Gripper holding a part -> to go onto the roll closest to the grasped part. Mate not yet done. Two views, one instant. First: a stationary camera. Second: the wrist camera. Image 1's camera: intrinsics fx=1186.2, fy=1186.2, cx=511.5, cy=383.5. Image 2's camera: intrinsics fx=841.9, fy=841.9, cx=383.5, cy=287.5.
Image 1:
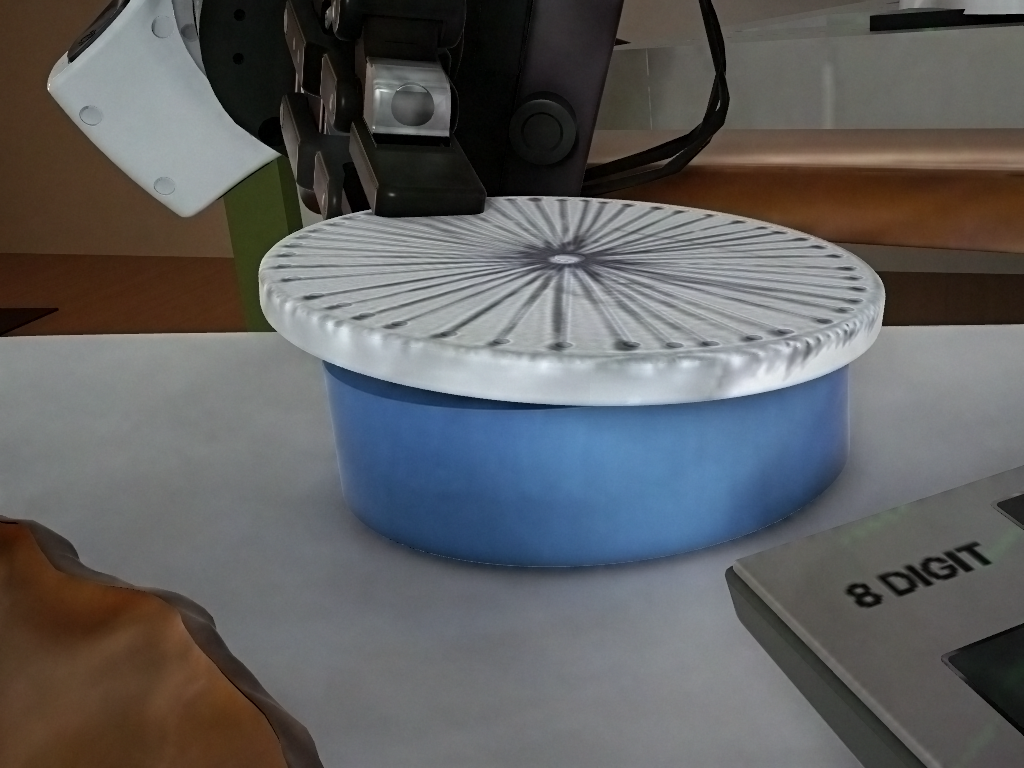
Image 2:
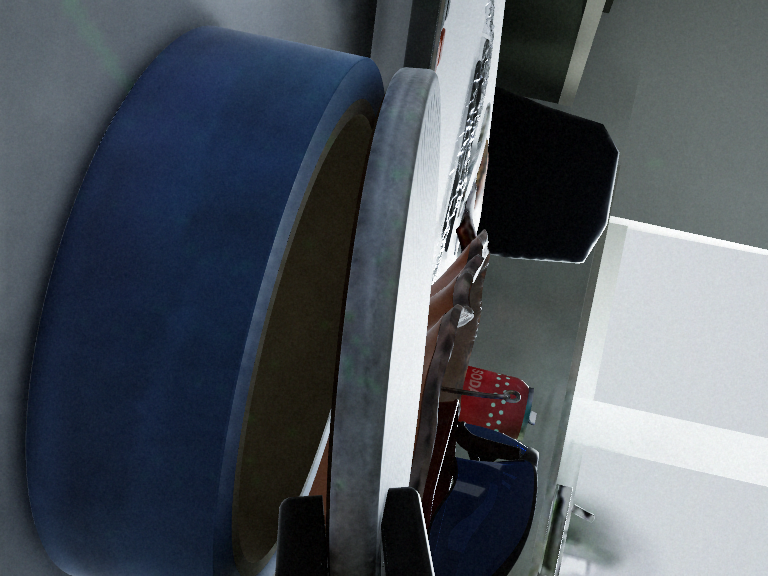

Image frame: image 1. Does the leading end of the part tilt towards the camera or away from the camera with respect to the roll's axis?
away
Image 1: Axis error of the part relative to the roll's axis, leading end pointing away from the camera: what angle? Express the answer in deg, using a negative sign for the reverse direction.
2
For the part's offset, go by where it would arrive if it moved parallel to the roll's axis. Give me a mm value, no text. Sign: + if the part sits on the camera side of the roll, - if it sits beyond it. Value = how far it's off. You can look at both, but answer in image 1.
16.1
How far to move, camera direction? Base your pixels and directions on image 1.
16.1 mm away from the camera.
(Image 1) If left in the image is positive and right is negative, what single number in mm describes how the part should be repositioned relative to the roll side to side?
-2.0 mm
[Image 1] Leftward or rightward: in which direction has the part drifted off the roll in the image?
Leftward
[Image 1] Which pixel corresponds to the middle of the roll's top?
(580, 320)
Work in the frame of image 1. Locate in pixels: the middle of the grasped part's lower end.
(567, 301)
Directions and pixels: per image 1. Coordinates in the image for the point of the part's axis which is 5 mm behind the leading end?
(569, 273)
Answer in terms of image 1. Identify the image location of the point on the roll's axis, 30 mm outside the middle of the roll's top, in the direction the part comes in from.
(566, 158)
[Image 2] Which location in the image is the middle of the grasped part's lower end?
(373, 341)
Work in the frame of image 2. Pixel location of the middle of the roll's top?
(317, 337)
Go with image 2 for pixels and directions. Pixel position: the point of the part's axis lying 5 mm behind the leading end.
(399, 344)
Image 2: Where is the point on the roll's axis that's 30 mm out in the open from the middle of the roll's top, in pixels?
(485, 378)
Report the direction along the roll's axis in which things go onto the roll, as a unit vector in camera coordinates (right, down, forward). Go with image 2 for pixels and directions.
[-0.97, -0.23, 0.12]
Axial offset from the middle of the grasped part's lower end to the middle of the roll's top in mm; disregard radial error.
7.9 mm
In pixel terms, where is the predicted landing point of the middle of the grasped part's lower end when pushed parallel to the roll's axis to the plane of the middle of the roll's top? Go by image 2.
(334, 331)
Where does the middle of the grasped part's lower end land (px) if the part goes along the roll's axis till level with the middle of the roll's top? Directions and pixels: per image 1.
(571, 345)
